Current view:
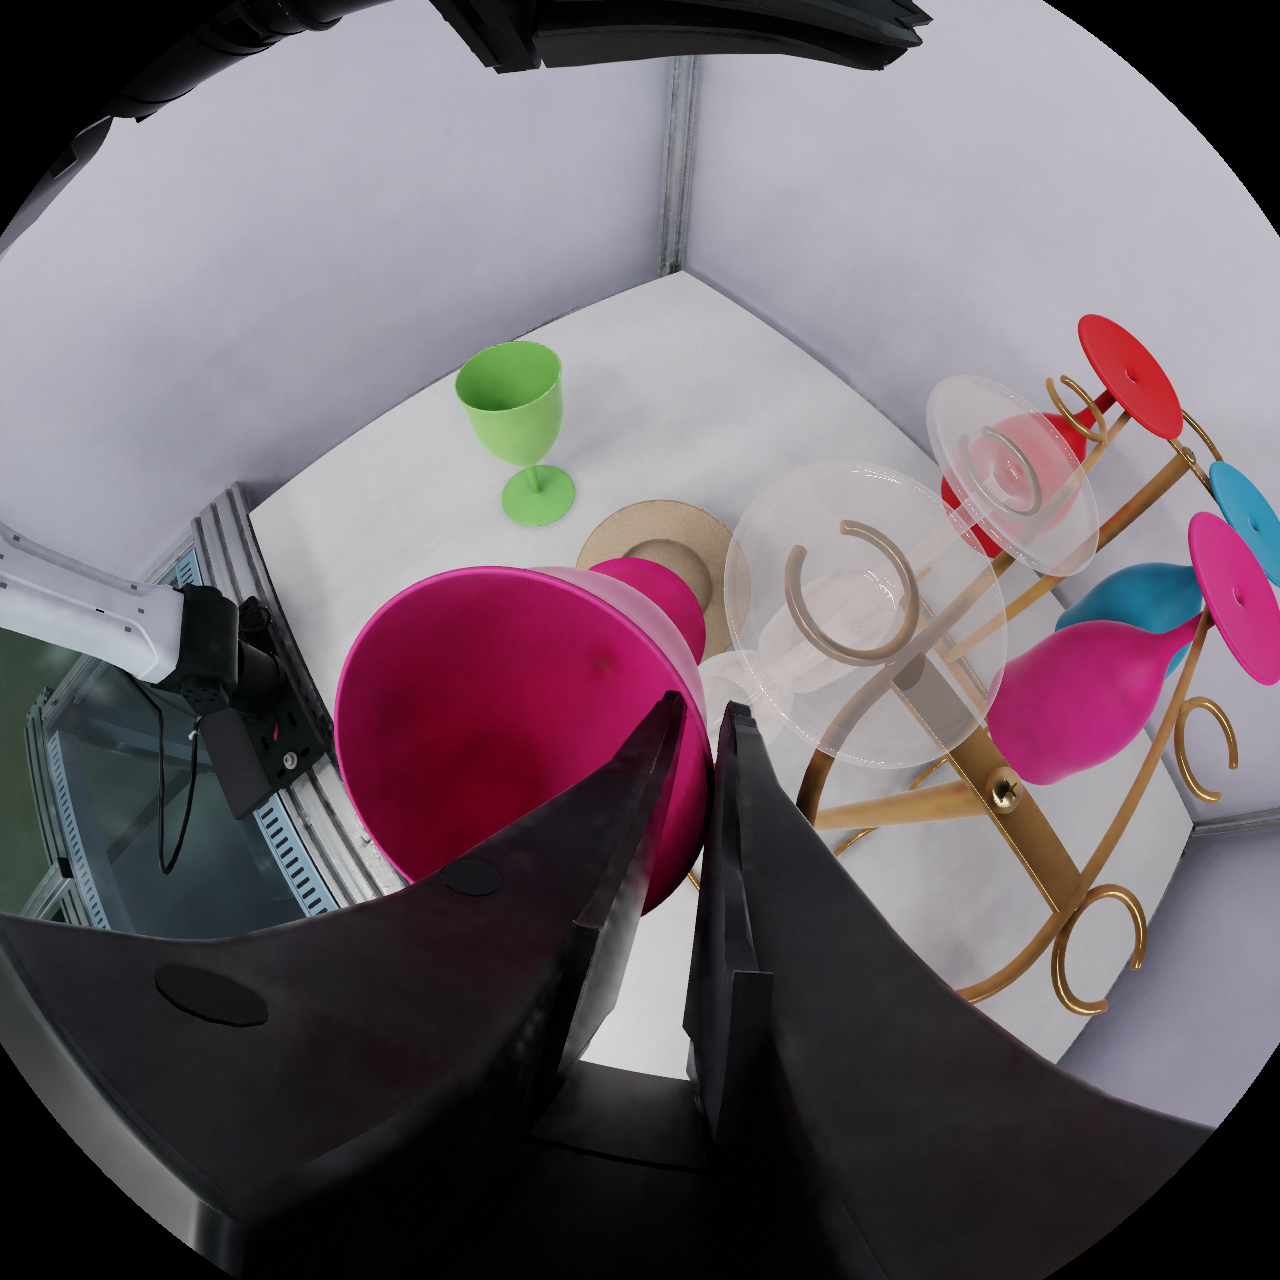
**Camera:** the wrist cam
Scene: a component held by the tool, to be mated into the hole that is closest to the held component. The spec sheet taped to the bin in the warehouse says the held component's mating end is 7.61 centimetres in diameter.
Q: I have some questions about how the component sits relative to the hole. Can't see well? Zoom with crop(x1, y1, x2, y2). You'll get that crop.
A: crop(340, 440, 880, 980)
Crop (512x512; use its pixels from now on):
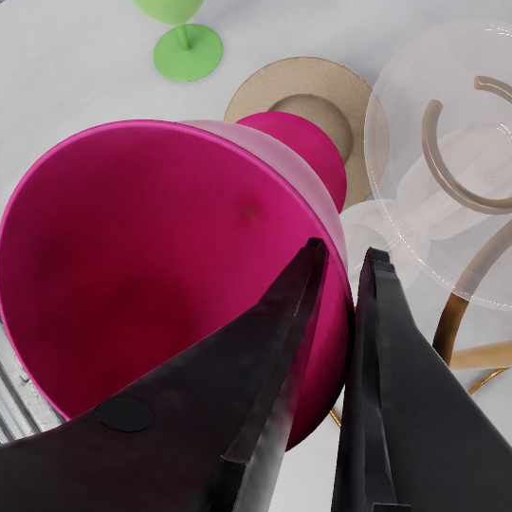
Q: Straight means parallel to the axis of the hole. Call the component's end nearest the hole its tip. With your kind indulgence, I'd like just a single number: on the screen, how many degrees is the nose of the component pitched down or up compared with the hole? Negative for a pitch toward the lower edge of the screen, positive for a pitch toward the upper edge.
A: -4.2°
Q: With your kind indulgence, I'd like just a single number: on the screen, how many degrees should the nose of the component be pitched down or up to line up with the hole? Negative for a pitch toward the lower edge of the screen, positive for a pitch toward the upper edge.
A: +4.2°
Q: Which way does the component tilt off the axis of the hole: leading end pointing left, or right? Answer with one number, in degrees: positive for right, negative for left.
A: 0.1
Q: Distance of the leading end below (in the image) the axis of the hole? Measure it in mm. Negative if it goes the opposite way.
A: -0.7
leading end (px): (273, 184)
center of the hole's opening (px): (304, 142)
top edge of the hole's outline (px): (304, 93)
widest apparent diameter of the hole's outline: 97 px
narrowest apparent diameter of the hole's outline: 95 px
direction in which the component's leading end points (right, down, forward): [0.14, -0.18, 0.97]
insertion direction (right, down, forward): [0.14, -0.25, 0.96]
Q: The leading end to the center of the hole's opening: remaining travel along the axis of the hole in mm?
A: Can't tell exactly when looking along the axis: about 106 to 147 mm. A look from the side would settle it.
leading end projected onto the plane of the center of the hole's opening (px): (301, 141)
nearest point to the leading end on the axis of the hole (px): (277, 185)
